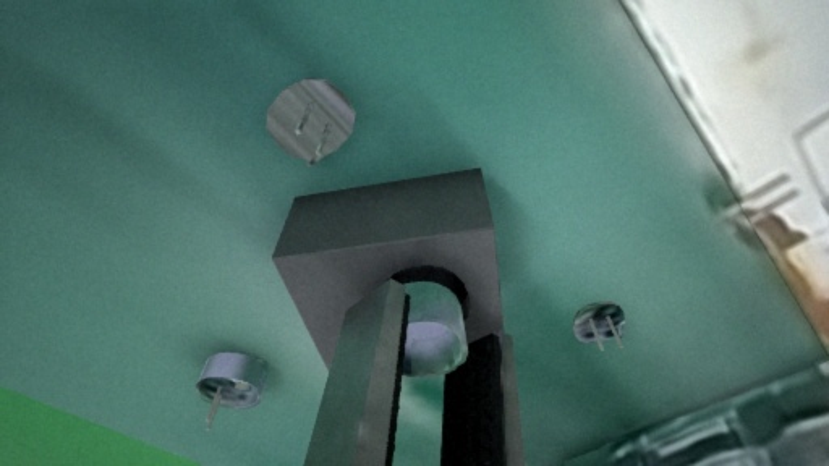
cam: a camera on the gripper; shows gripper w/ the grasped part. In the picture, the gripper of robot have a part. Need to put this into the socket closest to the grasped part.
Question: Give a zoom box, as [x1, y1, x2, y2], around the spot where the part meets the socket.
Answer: [300, 200, 480, 380]
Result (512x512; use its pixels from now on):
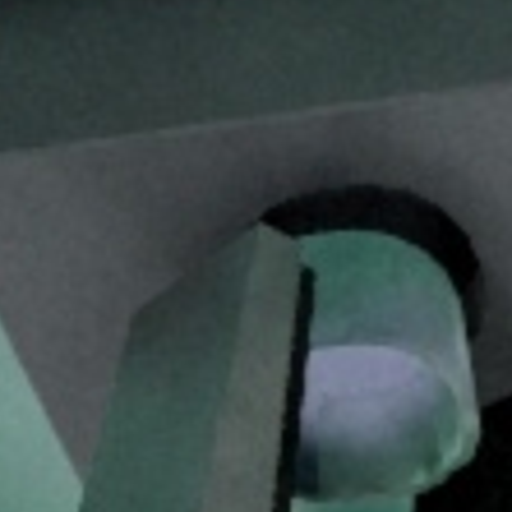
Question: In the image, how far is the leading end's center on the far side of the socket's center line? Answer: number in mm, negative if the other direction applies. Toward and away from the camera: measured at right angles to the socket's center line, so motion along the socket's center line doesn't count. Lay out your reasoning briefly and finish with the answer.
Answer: Leading end at (346, 316), socket at (361, 291)
Gap along the axis ≈ 4.1 mm
Pushed straight in, it lands at (346, 286)
Its miss has a component of 5.1 px to the near side
Scale that way ≈ 6.78 px/mm
Offset = 5.1 / 6.78 = 0.8 mm
Answer: -0.8
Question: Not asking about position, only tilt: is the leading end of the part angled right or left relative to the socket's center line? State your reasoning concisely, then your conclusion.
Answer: Leading end at (346, 316)
10 mm back along its center line: (351, 400)
If it were straight, that would be at (347, 396)
The difference has a component of 4.0 px right
At about 10.65 px/mm, that's 4.0 / 10.65 = 0.4 mm
Its rear end leans asin(0.4 / 10) = 2° that way, so its leading end points left
Answer: left
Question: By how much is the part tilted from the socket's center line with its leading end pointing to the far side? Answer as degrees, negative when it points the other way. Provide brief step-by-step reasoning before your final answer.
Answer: If it were straight, the part would be seen about 48° from end-on
It's seen about 51° from end-on
Its rear end leans 51 - 48 = 3° to the far side, so its leading end points to the near side
Answer: -3
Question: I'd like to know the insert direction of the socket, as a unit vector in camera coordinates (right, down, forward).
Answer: [0.00, -0.61, 0.79]
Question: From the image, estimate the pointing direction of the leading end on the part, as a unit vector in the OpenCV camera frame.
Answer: [-0.04, -0.66, 0.75]
